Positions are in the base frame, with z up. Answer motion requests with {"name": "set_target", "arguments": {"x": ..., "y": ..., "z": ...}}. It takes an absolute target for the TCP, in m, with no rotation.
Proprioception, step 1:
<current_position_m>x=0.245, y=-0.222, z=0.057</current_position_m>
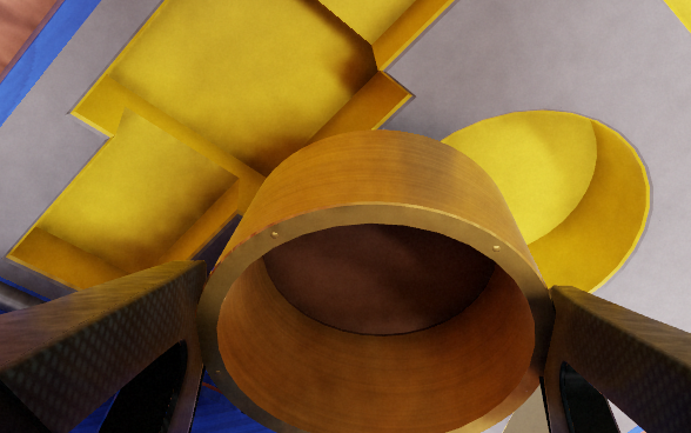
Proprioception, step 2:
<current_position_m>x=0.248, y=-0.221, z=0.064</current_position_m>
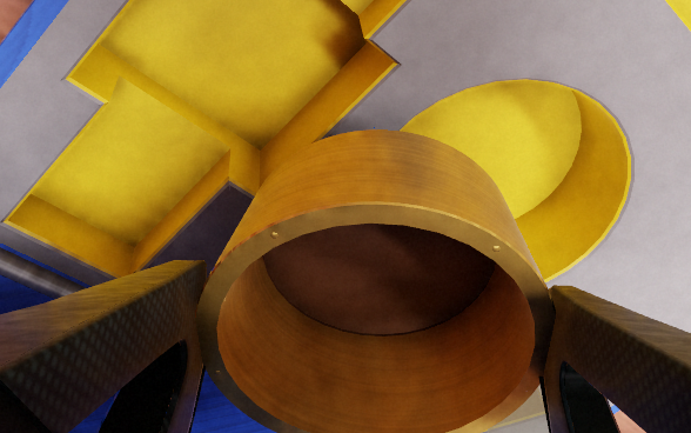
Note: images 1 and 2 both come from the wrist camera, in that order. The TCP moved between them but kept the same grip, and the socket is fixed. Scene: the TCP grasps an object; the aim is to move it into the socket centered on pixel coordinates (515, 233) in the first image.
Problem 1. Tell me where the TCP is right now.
x=0.248, y=-0.221, z=0.064
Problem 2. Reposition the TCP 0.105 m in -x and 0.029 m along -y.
{"name": "set_target", "arguments": {"x": 0.143, "y": -0.250, "z": 0.064}}
